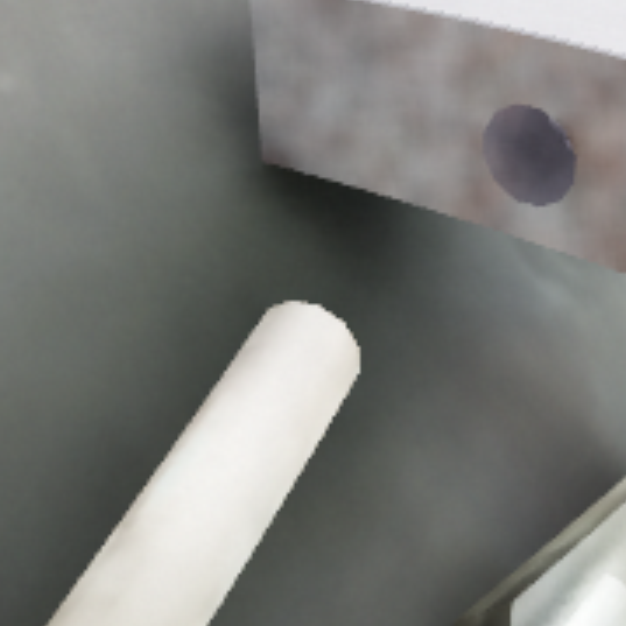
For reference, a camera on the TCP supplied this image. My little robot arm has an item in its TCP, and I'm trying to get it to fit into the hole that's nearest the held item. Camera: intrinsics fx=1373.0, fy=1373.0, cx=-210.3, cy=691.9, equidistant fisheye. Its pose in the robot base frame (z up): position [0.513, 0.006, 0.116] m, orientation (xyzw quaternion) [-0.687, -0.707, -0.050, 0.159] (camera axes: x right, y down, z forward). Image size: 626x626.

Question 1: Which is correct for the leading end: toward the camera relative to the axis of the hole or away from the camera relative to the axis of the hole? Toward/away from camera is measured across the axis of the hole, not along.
Away

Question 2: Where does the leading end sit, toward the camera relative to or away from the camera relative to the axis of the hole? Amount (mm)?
7.6 mm away

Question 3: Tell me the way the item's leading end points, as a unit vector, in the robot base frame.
[-0.77, 0.63, -0.08]
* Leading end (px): (313, 340)

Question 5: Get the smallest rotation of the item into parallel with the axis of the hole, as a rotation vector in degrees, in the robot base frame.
[4, 3, -15]
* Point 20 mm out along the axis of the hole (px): (435, 215)

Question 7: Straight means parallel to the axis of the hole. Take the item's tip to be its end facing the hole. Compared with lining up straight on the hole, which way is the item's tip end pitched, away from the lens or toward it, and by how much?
Away from the lens, 4.6°
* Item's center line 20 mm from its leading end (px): (225, 478)
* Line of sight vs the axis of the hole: 32.9°

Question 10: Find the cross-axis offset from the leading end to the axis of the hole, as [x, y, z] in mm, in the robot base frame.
[-2.9, -2.0, 7.5]
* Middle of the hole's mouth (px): (528, 155)
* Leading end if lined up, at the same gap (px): (343, 274)
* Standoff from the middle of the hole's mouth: 36.1 mm
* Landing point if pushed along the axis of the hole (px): (499, 213)
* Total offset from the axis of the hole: 8.3 mm
